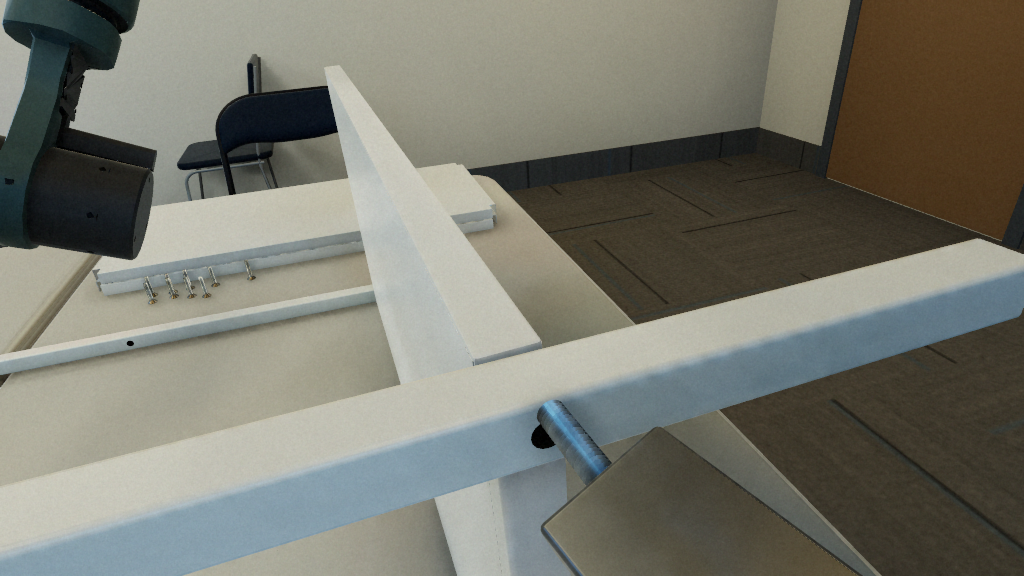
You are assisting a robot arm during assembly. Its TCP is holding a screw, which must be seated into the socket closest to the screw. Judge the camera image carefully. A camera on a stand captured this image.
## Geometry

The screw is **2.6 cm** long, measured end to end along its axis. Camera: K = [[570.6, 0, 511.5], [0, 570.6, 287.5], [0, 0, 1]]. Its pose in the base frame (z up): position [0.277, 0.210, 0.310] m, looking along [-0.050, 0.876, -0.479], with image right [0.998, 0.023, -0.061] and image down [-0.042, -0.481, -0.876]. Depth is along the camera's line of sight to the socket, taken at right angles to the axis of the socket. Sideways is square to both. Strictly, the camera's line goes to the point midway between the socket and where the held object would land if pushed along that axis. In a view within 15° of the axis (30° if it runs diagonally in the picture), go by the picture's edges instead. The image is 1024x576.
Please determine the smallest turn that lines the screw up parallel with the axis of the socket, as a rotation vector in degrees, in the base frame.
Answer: [1, 0, -4]
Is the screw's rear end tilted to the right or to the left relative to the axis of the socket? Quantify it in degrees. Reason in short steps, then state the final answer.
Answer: Leading end at x=548, y=410
10 mm back along its center line: x=580, y=450
If it were straight, that would be at x=575, y=452
The difference has a component of 5.2 px to the right
At about 6.95 px/mm, that's 5.2 / 6.95 = 0.7 mm
Its rear end leans asin(0.7 / 10) = 4° that way, so its leading end points to the left
Answer: right, 4°
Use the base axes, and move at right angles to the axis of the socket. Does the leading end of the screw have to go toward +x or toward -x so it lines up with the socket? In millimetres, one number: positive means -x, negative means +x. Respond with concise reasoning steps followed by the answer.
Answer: Move to the right ≈ -2.2 mm, along [0.87, 0.33, 0.37]
Move further from the camera ≈ 10.1 mm, along [0.35, 0.13, -0.93]
x: -2.2 × 0.87 + 10.1 × 0.35 = 1.6 mm
Answer: -1.6
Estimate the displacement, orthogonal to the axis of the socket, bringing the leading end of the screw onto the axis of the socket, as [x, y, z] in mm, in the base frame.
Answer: [1.6, 0.6, -10.2]
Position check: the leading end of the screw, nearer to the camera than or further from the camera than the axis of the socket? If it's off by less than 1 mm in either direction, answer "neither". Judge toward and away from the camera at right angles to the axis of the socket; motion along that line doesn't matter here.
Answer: nearer
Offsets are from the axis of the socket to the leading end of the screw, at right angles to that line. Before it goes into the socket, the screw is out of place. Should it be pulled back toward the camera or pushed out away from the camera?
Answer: Pushed out
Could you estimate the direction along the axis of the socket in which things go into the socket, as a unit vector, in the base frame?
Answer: [-0.36, 0.93, 0.00]
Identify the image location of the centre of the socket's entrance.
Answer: x=548, y=434
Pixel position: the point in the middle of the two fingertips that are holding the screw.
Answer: x=632, y=535
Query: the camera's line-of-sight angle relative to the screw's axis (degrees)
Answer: 46°
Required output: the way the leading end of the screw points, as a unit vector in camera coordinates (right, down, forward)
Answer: [-0.40, -0.40, 0.82]
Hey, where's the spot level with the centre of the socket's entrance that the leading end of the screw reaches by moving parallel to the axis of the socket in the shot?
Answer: x=536, y=391
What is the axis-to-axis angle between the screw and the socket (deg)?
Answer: 4°
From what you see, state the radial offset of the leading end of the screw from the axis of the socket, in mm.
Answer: 10.3 mm
